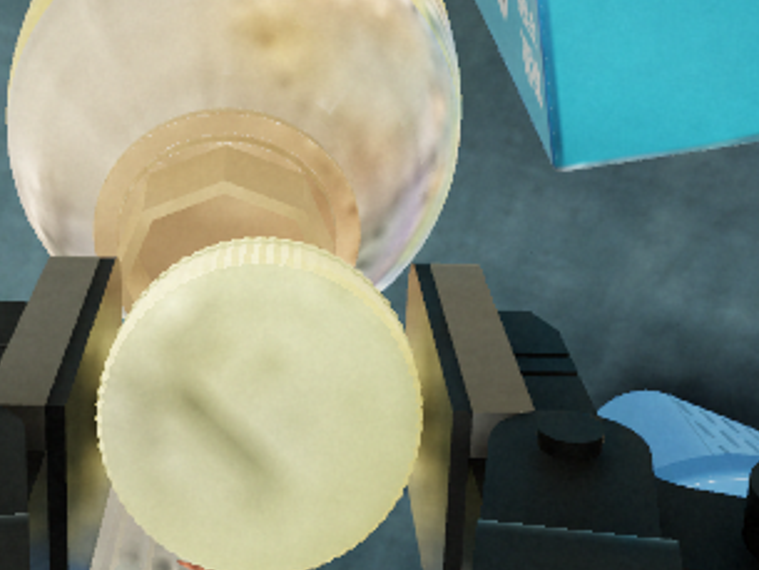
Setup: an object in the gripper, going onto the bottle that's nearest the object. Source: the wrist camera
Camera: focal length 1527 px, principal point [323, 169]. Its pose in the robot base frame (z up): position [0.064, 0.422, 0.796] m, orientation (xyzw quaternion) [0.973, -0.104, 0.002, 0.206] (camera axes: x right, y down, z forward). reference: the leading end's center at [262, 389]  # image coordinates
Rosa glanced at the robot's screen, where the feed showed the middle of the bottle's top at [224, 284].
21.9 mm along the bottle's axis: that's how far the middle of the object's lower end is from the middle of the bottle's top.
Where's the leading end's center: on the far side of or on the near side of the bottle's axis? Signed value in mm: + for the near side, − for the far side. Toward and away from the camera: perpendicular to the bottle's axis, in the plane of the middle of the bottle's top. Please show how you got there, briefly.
Leading end at [262, 389], bottle at [224, 284]
Gap along the axis ≈ 21.9 mm
Pushed straight on, it lands at [260, 284]
Its miss has a component of 0.5 px to the far side
Scale that way ≈ 7.92 px/mm
Offset = 0.5 / 7.92 = 0.1 mm
Final answer: -0.1
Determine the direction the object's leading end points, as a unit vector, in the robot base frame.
[-0.07, -0.33, -0.94]
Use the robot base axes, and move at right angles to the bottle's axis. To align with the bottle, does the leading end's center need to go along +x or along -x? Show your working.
Move right ≈ -4.0 mm, along [0.97, -0.23, 0.00]
Move to the far side ≈ -0.1 mm, along [-0.23, -0.97, 0.00]
x: -4.0 × 0.97 + -0.1 × -0.23 = -3.9 mm
Final answer: -x
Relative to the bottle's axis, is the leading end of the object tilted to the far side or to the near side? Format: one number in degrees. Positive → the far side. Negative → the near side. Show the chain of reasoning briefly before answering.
If it were straight, the object would be seen about 32° from end-on
It's seen about 12° from end-on
Its back end leans 32 - 12 = 20° to the near side, so its leading end points to the far side
Final answer: 20
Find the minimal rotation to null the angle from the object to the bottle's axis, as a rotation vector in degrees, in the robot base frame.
[19, -4, 0]
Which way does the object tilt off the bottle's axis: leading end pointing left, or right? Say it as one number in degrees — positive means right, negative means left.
1
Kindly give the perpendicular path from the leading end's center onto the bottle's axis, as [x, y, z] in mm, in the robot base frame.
[-3.8, 1.0, 0.0]
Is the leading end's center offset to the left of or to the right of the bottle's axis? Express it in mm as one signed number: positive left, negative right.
-4.0
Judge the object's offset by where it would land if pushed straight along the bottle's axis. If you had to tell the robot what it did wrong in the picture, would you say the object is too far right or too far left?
I'd say it's too far right.
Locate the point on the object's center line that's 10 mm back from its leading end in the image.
[262, 412]
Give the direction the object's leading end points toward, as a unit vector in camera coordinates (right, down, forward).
[-0.04, -0.07, 1.00]
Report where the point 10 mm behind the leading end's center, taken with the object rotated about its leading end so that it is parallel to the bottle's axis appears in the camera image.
[263, 446]
